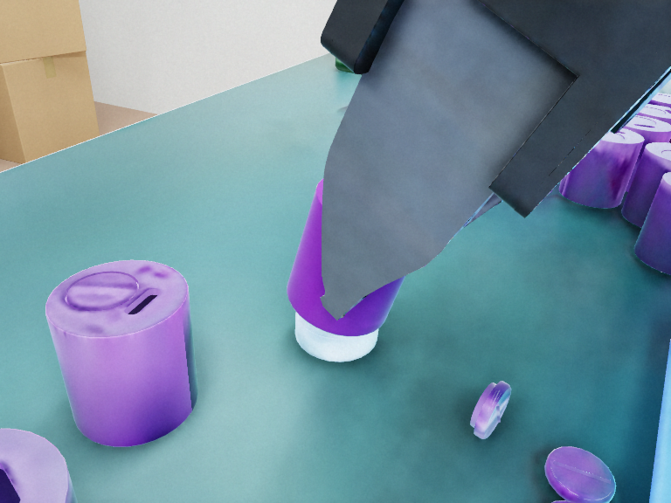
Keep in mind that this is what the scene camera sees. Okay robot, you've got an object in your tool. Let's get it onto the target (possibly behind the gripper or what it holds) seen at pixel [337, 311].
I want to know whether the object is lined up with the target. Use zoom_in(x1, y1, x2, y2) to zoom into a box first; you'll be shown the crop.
zoom_in(240, 220, 430, 410)
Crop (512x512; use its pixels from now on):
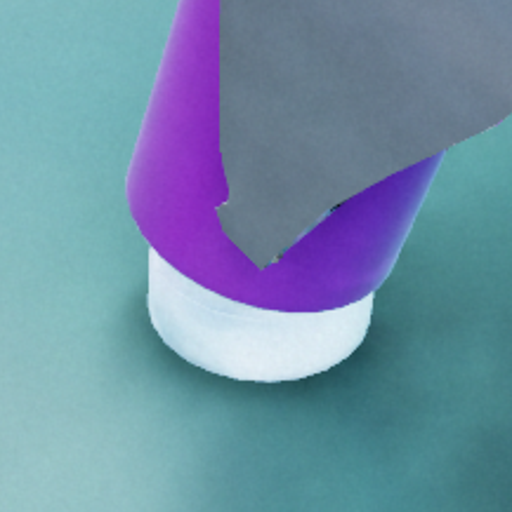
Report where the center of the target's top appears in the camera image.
(263, 246)
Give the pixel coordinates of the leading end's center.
(262, 211)
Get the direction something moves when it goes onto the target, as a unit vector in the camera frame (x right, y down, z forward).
[-0.06, 0.86, 0.51]
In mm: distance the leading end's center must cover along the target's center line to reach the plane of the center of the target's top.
6.0 mm
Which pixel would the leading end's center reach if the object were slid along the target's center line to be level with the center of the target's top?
(258, 260)
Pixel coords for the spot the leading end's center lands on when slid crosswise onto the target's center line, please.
(267, 197)
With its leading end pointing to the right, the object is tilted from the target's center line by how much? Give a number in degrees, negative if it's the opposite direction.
-13
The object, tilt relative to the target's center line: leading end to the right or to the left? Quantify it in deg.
Left, 13 deg
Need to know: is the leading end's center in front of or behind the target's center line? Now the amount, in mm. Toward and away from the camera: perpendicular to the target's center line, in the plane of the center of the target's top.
In front, 2.4 mm
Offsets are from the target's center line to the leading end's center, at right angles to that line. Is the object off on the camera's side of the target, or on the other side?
the camera's side
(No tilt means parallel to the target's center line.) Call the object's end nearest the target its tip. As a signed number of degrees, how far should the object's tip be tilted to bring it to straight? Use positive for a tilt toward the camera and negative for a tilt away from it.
+4°
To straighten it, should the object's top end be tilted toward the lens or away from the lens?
Away from the lens, 4 degrees.
